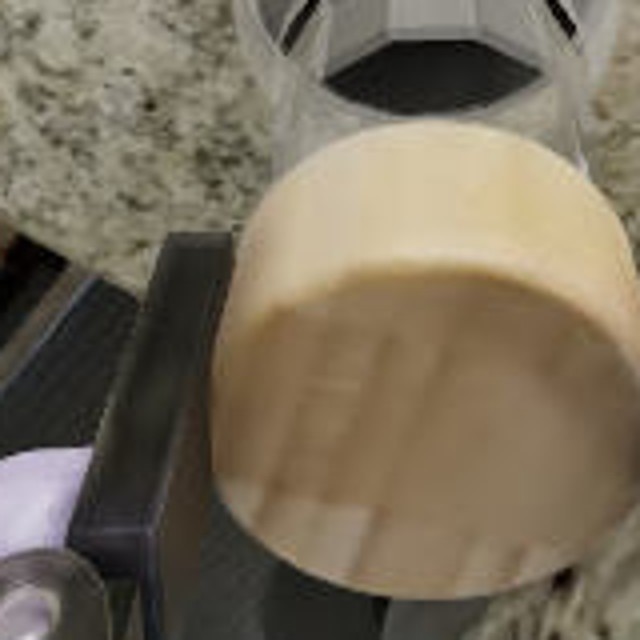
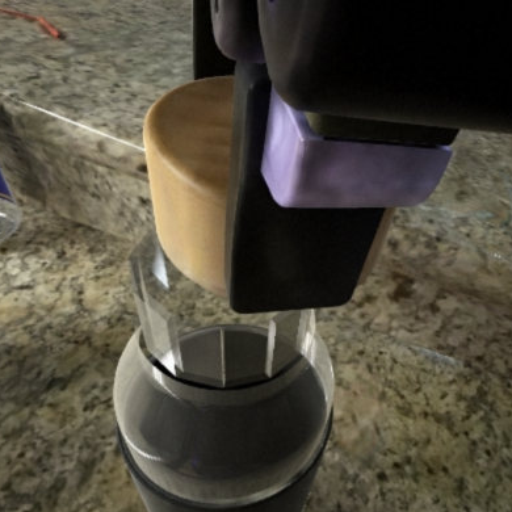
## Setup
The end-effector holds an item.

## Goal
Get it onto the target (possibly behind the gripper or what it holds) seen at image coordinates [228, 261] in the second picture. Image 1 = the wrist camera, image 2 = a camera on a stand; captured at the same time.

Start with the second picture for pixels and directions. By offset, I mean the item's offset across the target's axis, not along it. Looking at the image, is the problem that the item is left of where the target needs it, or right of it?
It's right of it.
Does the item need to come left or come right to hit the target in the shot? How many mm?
Left, 10.2 mm
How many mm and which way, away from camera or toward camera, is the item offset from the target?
2.1 mm away from the camera.
